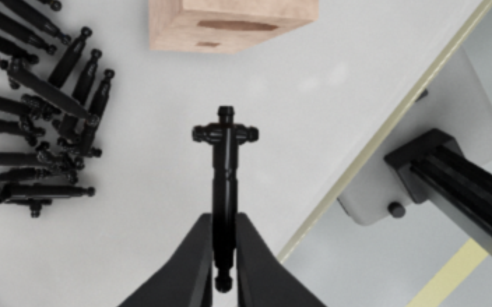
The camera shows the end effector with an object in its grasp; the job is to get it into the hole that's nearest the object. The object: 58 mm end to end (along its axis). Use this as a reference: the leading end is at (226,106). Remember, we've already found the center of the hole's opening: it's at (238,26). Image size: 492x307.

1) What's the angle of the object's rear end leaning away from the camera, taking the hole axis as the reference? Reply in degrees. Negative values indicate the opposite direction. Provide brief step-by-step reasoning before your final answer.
If it were straight, the object would be seen about 90° from end-on
It's seen about 86° from end-on
Its rear end leans 90 - 86 = 4° toward the camera, so its leading end points away from the camera
Final answer: -4

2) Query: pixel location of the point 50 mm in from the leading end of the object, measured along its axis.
(223,264)

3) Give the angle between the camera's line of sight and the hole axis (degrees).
77°

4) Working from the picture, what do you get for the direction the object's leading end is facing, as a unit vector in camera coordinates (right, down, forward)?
[0.01, -1.00, 0.01]

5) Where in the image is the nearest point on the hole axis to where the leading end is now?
(237,106)

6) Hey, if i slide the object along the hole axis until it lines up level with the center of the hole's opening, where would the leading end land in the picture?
(226,25)
